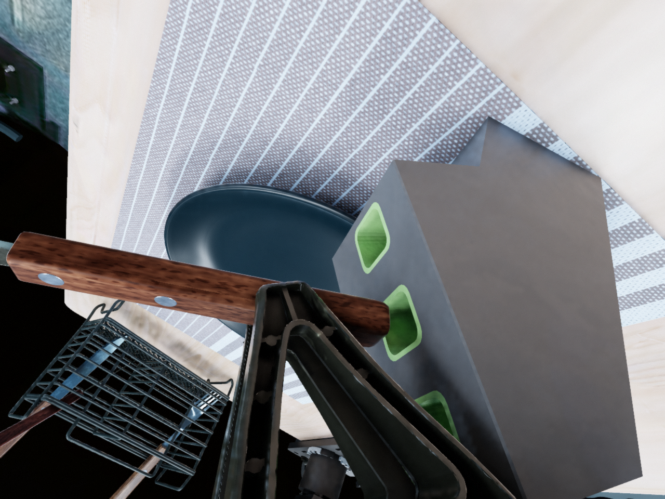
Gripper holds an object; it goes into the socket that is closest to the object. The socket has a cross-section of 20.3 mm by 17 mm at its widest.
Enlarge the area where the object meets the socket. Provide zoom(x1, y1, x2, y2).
zoom(310, 240, 450, 380)
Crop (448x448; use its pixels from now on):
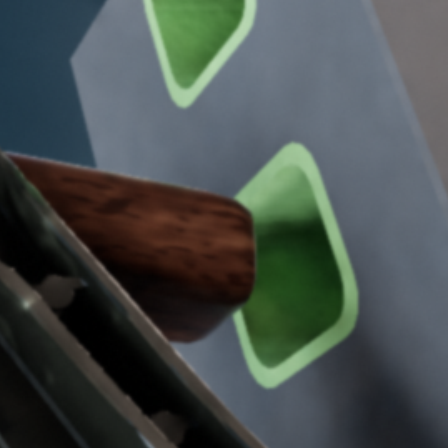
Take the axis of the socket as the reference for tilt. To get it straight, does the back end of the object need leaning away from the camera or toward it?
Toward the camera
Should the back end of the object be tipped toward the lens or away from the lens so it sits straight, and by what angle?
Toward the lens, 6°
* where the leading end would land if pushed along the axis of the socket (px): x=315, y=267
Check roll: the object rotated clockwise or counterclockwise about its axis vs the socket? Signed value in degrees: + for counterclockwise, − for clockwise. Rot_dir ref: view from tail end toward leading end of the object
0
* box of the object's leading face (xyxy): [201, 207, 262, 343]
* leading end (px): x=230, y=275
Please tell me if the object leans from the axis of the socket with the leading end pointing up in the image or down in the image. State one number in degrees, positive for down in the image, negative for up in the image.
15
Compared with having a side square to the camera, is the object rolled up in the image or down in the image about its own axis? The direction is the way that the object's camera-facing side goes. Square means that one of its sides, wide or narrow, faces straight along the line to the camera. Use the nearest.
up
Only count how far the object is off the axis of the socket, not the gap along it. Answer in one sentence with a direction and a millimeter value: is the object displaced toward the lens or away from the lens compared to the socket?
It is displaced 6.8 mm toward the lens.
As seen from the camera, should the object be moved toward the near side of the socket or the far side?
far
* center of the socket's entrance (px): x=279, y=267
